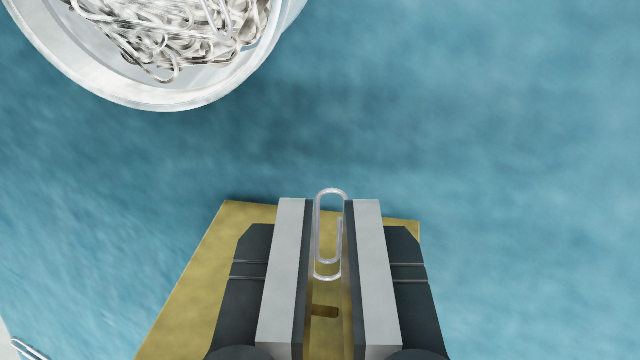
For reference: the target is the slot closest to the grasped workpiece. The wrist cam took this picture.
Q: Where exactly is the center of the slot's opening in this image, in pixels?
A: (318, 310)
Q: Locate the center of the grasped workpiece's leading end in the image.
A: (326, 279)
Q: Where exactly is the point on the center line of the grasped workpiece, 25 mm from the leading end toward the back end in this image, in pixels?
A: (328, 202)
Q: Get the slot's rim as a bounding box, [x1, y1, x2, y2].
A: [297, 302, 339, 318]
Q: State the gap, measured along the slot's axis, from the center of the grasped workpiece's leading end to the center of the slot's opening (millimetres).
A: 12 mm
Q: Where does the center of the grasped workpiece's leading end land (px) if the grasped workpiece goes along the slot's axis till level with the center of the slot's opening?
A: (325, 315)
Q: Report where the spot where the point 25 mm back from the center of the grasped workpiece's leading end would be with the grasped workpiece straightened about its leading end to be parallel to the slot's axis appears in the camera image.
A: (329, 189)
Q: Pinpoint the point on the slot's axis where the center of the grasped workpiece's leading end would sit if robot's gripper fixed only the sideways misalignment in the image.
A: (318, 274)
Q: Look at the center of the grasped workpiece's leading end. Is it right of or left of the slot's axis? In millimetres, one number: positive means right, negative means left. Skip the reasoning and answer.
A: 2
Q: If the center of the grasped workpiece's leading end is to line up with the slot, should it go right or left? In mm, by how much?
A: left, 2 mm
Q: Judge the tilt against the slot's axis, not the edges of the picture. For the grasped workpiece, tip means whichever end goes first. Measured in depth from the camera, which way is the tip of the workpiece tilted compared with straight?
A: Away from the camera
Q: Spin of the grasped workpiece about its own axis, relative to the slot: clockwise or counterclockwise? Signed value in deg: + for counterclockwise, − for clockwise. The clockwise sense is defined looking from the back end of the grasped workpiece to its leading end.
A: 9.1
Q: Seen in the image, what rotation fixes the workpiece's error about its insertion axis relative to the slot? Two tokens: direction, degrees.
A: clockwise 9.1
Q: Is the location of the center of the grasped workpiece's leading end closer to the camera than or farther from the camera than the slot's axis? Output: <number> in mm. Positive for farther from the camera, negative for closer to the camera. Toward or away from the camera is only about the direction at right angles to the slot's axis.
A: -2
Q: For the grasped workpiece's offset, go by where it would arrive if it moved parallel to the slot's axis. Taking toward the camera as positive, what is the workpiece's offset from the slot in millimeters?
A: 2 mm
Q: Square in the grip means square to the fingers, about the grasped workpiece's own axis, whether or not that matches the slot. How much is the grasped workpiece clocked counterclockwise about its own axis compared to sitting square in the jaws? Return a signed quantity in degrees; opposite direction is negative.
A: 0.8
